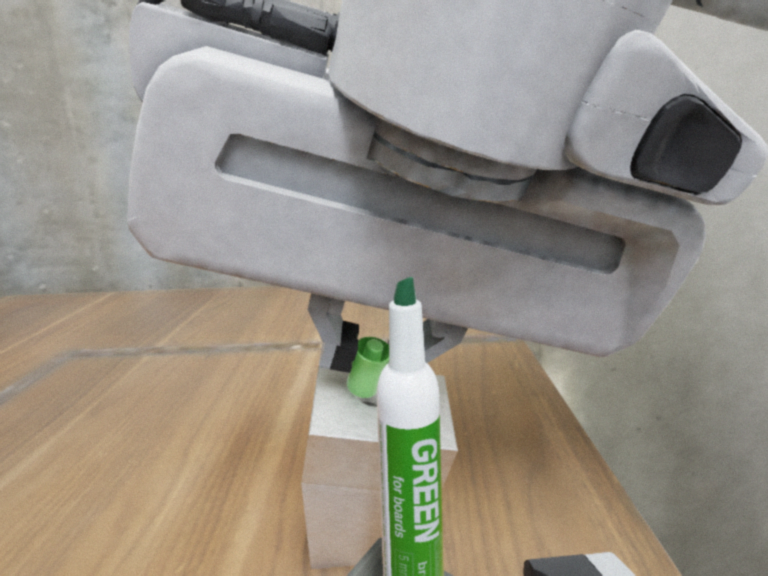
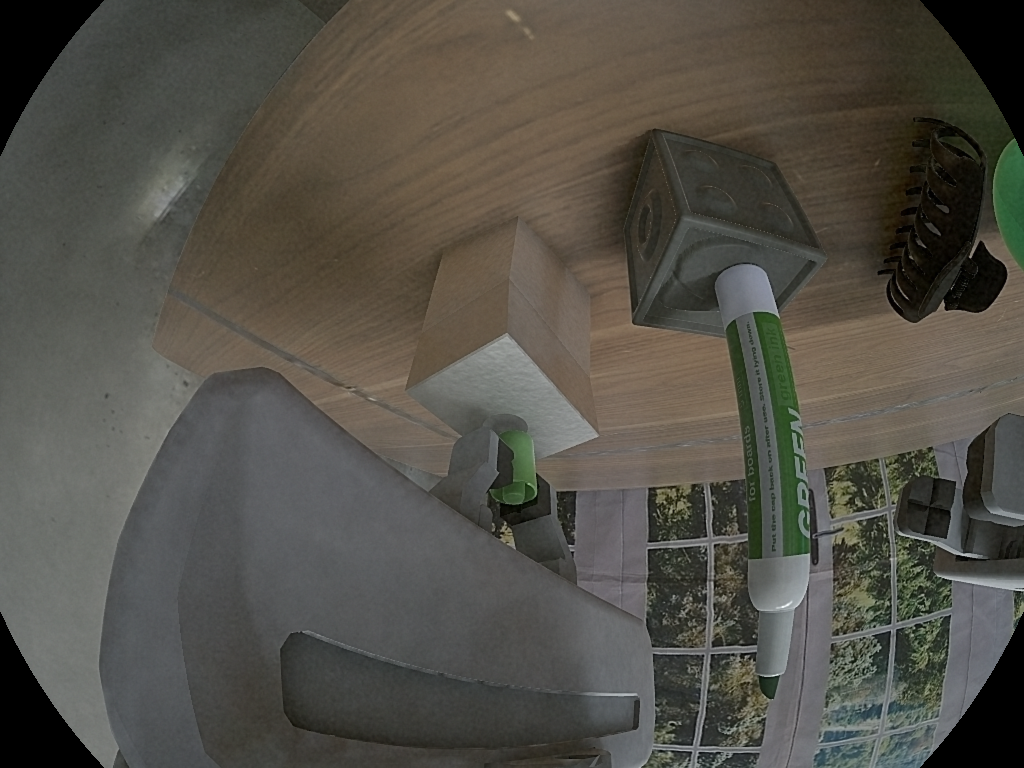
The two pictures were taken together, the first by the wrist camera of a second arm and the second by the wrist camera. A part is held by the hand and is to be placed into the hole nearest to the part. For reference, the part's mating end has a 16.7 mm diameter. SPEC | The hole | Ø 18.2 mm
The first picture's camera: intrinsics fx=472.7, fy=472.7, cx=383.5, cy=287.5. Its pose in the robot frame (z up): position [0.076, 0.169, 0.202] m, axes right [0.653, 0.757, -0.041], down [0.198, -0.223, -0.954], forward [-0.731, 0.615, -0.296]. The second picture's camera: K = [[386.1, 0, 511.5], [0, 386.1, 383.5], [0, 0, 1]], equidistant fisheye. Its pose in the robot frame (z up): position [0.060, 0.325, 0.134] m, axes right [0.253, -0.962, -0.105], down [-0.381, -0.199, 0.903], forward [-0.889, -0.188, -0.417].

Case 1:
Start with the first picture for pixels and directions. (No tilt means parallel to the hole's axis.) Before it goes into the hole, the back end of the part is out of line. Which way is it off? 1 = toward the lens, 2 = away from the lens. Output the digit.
1
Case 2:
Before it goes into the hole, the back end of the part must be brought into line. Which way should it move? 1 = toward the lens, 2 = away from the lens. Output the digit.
2
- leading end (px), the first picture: [362, 385]
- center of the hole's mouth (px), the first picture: [373, 392]
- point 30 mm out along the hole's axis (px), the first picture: [384, 345]
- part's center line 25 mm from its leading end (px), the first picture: [374, 347]
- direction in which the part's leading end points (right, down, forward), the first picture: [-0.24, 0.80, 0.56]
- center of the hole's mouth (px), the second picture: [505, 428]
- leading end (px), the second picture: [514, 442]
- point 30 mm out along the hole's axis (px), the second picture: [503, 494]
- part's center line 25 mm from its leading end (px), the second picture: [513, 494]
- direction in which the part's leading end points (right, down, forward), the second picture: [0.01, -0.67, 0.74]
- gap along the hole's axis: 0.38 cm
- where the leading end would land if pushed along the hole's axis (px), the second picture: [514, 434]
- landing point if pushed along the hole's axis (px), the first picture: [361, 391]
